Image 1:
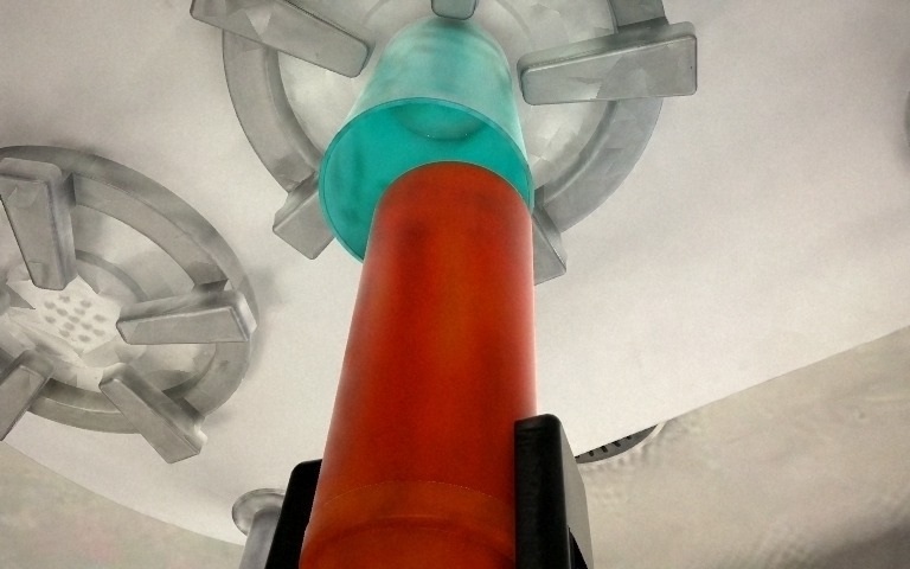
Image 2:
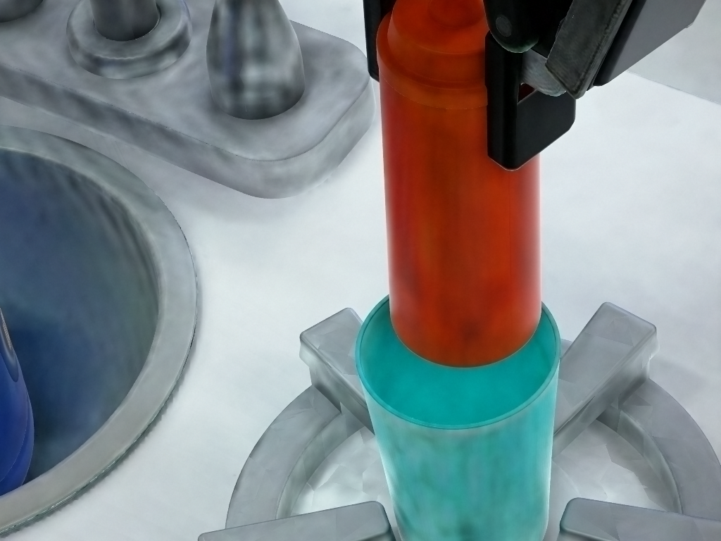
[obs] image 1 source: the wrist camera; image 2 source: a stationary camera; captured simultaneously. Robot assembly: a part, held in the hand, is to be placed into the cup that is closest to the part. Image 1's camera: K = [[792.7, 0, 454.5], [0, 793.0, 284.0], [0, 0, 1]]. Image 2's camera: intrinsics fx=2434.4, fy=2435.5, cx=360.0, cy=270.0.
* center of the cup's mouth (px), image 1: (425, 199)
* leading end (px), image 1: (452, 227)
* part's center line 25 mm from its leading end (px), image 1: (444, 297)
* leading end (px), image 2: (465, 313)
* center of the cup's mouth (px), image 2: (457, 347)
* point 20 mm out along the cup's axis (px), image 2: (453, 291)
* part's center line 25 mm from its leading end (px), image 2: (462, 241)
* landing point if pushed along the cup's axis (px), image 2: (466, 322)
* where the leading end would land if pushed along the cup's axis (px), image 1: (453, 219)
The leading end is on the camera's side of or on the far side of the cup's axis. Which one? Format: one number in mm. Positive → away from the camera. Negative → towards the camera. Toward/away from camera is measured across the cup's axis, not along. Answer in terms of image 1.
4.4
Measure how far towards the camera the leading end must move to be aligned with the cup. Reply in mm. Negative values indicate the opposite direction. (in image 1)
4.4
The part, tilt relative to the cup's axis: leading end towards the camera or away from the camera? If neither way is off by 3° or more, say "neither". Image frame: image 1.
neither
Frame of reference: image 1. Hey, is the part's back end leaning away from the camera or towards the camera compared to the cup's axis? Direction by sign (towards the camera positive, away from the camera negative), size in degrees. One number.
-1
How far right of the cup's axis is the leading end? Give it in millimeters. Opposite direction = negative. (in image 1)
6.8
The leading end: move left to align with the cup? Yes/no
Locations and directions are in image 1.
yes
